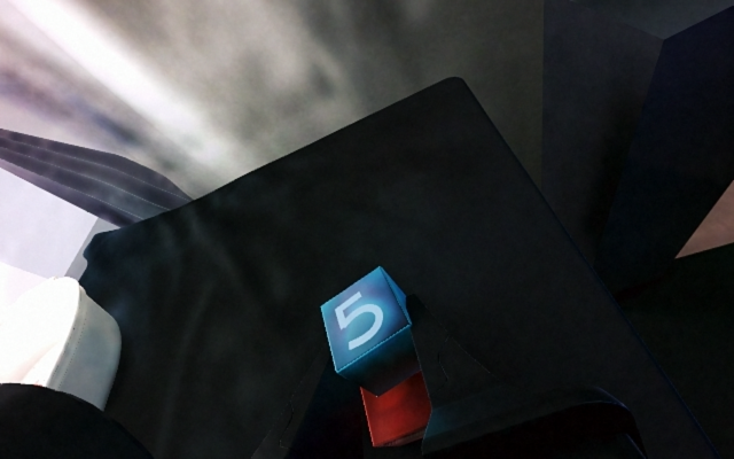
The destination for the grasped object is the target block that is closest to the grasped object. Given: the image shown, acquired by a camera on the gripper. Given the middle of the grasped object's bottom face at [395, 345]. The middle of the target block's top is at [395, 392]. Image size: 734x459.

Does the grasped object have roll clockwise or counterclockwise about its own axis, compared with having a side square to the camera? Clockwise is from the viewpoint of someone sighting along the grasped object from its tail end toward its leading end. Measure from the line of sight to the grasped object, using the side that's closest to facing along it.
Clockwise
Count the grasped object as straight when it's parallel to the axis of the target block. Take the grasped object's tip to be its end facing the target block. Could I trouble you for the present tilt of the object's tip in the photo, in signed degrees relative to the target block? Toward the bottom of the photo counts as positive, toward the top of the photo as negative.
+5.4°
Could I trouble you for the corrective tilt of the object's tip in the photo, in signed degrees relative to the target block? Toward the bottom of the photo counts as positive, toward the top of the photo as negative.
-5.4°
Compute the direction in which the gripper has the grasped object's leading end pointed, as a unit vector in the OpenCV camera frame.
[0.49, 0.62, 0.61]
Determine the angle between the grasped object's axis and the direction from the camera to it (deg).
33.4°
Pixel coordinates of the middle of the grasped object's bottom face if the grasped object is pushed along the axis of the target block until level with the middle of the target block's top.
[399, 348]
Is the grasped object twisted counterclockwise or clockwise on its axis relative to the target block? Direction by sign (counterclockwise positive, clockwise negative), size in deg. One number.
9.0
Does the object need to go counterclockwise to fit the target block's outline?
No
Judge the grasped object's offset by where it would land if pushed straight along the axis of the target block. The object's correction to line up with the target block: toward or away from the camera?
Toward
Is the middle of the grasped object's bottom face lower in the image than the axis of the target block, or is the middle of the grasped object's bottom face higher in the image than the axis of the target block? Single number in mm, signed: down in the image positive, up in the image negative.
-16.4
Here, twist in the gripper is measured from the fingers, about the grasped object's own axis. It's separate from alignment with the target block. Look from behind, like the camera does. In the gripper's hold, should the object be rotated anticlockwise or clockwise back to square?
It should be rotated clockwise by 10.8 degrees.
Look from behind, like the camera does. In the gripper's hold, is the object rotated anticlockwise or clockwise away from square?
It's rotated anticlockwise by 10.8 degrees.
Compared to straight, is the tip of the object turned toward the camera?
Yes
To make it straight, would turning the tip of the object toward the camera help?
No
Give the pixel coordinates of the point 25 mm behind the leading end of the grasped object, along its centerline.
[366, 319]
